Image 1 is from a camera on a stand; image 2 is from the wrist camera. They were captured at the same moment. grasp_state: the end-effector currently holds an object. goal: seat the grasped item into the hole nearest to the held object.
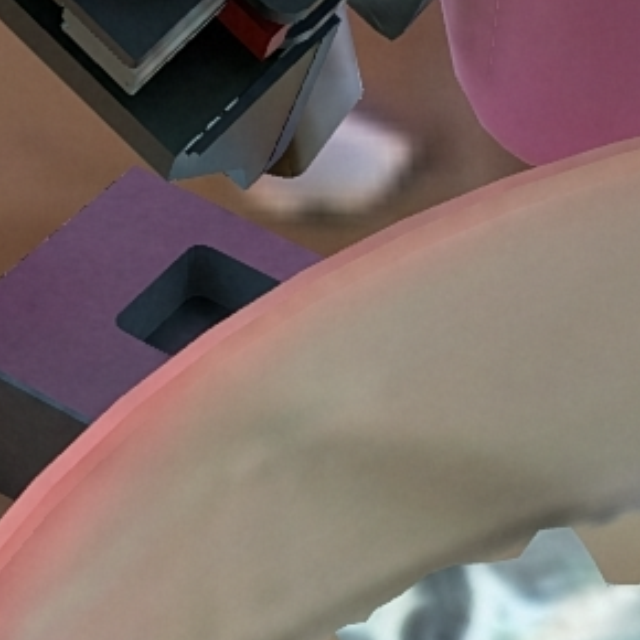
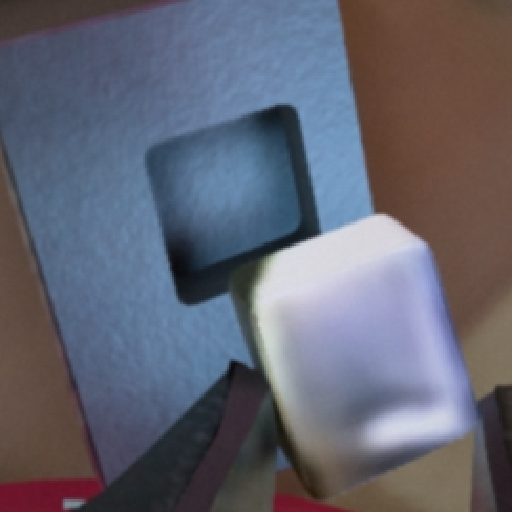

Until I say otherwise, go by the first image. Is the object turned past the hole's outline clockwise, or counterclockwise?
counterclockwise

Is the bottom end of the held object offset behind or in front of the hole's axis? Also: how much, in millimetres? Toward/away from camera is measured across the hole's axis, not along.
In front, 0.5 mm

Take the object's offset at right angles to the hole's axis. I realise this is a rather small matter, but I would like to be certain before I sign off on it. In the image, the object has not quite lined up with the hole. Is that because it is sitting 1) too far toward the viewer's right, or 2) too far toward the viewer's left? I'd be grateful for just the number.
1

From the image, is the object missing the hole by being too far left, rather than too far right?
No

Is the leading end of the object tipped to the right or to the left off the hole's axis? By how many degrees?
Right, 13 degrees

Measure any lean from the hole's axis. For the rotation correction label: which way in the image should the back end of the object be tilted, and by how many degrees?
Right, 13°

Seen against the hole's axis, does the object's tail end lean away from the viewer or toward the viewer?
Away

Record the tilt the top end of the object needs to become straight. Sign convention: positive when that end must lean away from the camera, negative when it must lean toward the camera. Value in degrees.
-4°

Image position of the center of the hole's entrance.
[225, 318]

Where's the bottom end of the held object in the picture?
[259, 118]

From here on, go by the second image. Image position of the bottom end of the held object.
[337, 335]

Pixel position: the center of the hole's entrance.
[237, 206]

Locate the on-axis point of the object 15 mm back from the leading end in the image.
[371, 372]

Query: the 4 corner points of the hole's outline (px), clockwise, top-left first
[139, 144], [295, 100], [326, 262], [180, 308]

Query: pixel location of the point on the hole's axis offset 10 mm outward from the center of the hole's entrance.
[260, 235]

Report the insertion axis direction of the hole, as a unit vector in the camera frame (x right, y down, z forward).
[-0.37, -0.39, 0.84]

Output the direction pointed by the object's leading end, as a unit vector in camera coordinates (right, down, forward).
[-0.26, -0.20, 0.94]

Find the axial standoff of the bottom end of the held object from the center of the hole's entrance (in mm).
33.4 mm

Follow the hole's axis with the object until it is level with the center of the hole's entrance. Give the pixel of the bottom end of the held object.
[250, 222]

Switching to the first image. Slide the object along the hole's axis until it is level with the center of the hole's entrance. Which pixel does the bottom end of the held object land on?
[247, 321]

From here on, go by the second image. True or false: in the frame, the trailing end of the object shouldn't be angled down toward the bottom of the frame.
False

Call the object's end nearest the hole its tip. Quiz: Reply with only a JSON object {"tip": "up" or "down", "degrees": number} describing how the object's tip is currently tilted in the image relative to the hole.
{"tip": "down", "degrees": 12}

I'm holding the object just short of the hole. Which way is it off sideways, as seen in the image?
Right.

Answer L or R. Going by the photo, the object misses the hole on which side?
R
